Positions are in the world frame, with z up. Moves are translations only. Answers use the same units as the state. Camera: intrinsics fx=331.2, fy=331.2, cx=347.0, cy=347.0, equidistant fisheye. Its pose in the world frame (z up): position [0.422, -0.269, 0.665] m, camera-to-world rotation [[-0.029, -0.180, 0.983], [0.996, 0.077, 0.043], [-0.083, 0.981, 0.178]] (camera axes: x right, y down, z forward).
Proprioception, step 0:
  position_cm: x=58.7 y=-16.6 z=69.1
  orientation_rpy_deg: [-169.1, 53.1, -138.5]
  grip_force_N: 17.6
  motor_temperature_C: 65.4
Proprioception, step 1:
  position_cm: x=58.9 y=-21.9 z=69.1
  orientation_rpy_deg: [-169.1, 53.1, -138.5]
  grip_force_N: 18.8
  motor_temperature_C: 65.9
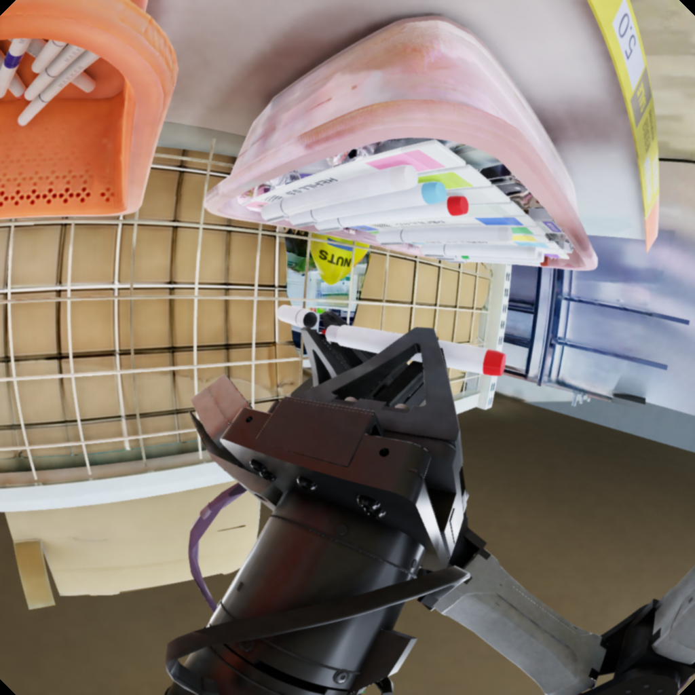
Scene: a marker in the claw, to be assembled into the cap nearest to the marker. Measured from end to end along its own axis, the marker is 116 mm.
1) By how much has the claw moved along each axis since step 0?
x=0.2 y=-5.3 z=0.0

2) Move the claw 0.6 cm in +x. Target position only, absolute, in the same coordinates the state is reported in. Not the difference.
x=59.5 y=-21.9 z=69.1

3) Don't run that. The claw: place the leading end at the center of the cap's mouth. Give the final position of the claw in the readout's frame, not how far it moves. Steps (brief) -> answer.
Now at x=58.9 y=-21.9 z=69.1
Move by x=1.8 y=-1.0 z=-0.5
x: 58.9 + 1.8 = 60.7
y: -21.9 - 1.0 = -22.9
z: 69.1 - 0.5 = 68.6
Answer: x=60.7 y=-22.9 z=68.6
